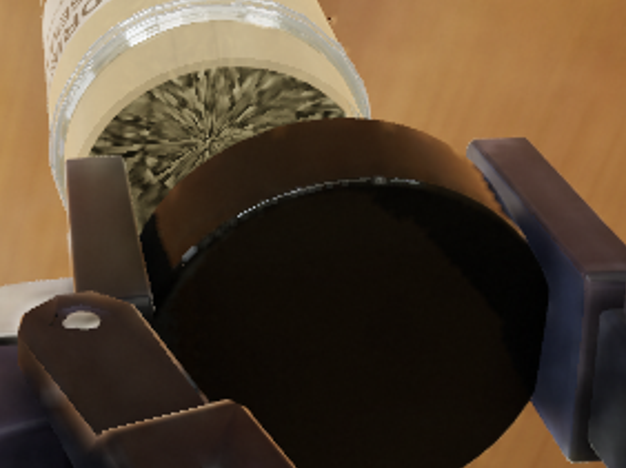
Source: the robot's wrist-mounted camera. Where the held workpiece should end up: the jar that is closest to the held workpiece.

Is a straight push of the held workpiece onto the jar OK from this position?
Not yet. Move the held workpiece 7.5 mm to the left and 3.1 mm toward the viewer. Then guide it straight on.
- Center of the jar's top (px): x=225, y=198
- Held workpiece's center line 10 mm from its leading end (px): x=341, y=343
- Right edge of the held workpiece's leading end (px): x=511, y=229
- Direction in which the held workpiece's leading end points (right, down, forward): [-0.06, -0.44, 0.89]
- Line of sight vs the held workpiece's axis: 39°
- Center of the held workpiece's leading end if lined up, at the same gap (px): x=249, y=284
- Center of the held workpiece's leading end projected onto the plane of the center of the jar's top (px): x=288, y=200
